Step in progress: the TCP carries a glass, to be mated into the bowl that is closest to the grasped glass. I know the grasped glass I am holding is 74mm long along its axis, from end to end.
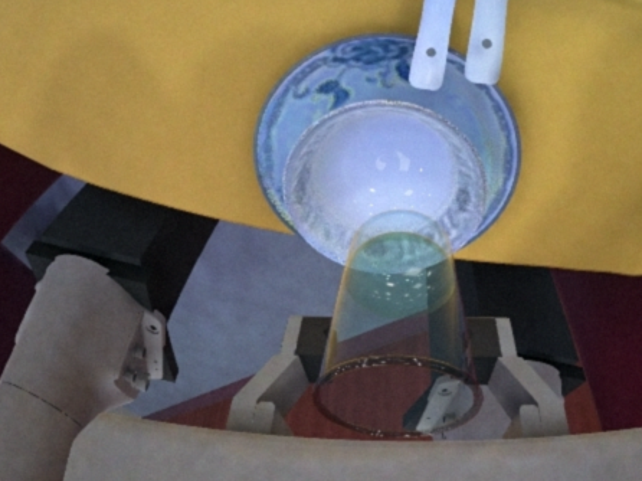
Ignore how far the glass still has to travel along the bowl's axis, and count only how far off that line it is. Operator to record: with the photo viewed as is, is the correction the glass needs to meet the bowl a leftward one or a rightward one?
Leftward
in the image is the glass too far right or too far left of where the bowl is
too far right
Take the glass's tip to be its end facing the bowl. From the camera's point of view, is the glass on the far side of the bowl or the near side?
The near side
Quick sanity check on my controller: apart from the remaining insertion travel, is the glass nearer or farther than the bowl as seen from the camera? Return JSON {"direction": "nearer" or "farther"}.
{"direction": "nearer"}
